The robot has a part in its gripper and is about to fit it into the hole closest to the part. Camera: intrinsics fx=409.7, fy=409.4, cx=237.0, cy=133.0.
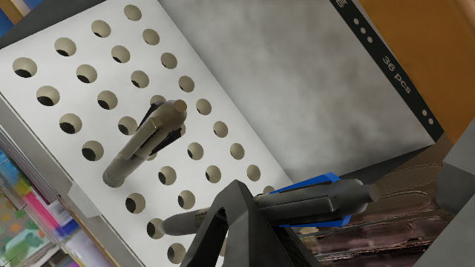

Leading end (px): (160, 228)
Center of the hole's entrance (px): (156, 228)
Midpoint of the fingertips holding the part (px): (243, 196)
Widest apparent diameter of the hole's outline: 21 px
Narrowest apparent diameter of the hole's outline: 20 px
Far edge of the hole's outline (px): (166, 226)
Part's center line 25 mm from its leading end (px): (180, 224)
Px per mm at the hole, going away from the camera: 1.7
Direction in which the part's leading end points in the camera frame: [-0.56, 0.25, 0.79]
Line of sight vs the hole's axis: 22°
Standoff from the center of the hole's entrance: 10.3 mm
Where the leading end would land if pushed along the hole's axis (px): (153, 229)
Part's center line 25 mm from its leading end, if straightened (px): (179, 224)
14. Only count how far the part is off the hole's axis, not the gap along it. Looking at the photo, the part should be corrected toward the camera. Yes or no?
No
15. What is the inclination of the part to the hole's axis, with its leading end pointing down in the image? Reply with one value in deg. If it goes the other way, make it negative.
-1
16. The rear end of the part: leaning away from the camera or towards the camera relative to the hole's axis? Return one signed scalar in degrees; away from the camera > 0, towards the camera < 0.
+1
